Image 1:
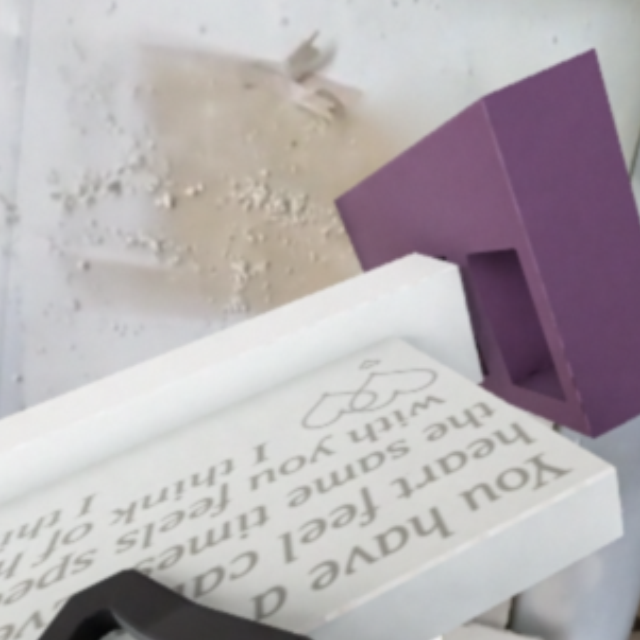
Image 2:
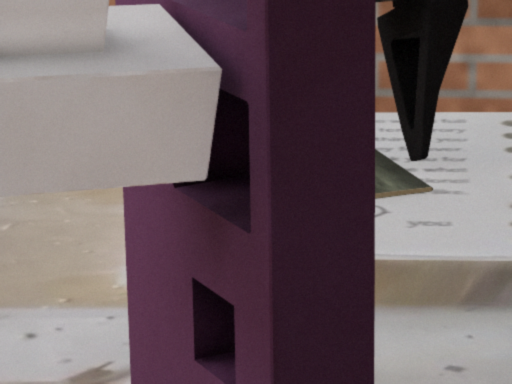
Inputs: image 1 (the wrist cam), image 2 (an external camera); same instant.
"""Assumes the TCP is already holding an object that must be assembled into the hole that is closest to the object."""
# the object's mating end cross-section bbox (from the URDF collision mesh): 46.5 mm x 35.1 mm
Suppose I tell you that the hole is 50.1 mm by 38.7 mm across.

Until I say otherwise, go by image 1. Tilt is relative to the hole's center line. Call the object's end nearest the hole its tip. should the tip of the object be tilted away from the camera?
no
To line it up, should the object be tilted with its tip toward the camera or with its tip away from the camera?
Tilt it 5° with its tip toward the camera.
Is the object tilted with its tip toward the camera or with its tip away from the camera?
It's tilted 5° with its tip away from the camera.
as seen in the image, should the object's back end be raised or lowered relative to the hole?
it should be lowered.
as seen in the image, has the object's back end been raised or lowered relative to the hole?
it's been raised.
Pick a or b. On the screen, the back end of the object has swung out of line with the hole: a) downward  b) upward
b
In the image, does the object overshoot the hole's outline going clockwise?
Yes.
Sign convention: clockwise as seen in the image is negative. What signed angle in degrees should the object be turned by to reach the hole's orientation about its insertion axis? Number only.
11
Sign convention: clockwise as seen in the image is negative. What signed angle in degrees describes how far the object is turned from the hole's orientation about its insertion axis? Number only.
-11
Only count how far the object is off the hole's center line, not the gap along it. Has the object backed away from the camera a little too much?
No
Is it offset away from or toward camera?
Toward
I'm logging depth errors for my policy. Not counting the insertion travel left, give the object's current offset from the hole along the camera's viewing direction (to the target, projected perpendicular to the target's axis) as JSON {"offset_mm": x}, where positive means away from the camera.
{"offset_mm": -17.3}
